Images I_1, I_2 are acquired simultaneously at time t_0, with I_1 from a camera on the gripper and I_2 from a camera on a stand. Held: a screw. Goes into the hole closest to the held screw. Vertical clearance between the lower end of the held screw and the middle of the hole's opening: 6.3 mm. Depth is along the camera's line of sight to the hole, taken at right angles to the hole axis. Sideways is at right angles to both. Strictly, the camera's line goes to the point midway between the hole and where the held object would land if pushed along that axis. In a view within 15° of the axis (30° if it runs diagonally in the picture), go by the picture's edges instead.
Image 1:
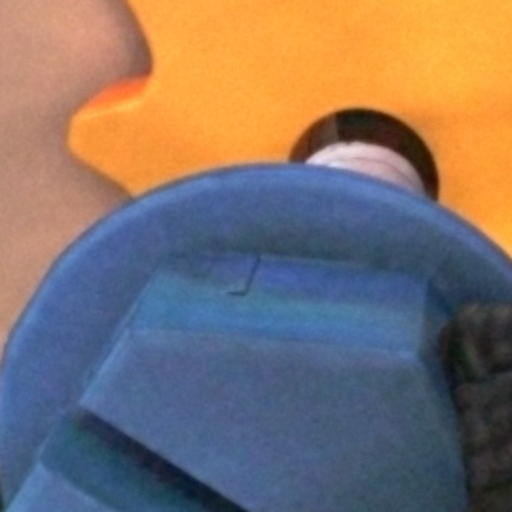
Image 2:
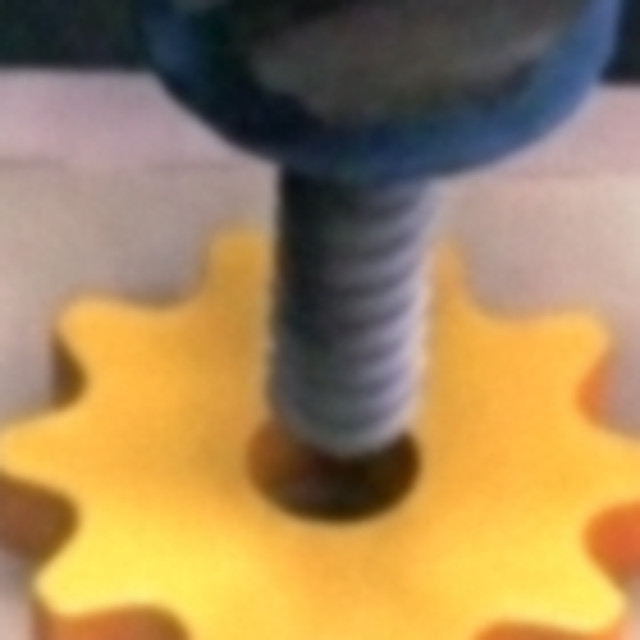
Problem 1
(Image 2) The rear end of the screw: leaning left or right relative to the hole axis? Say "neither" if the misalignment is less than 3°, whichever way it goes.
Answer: neither

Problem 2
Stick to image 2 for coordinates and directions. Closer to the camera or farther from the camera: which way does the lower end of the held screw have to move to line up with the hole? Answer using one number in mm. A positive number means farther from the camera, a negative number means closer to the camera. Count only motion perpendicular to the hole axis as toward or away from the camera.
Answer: 0.3

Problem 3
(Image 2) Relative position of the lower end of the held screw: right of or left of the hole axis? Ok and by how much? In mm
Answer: right, 0.1 mm

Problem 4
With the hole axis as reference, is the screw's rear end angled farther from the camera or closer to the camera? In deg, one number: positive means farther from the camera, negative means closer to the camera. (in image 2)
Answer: -7

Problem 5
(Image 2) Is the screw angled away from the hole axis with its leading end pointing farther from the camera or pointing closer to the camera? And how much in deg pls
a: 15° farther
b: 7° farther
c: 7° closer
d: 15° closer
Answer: b
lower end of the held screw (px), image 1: (350, 207)
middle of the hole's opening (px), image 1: (361, 185)
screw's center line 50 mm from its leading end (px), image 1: (273, 482)
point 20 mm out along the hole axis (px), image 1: (310, 268)
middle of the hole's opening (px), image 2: (332, 459)
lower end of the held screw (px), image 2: (337, 404)
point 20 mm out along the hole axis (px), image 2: (342, 272)
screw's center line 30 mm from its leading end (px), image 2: (357, 148)
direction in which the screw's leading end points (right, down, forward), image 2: [-0.04, 0.57, 0.82]
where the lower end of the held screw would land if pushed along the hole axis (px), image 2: (334, 462)
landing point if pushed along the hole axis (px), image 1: (364, 183)

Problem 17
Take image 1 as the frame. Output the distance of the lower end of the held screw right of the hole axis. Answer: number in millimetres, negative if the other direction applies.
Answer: 0.2
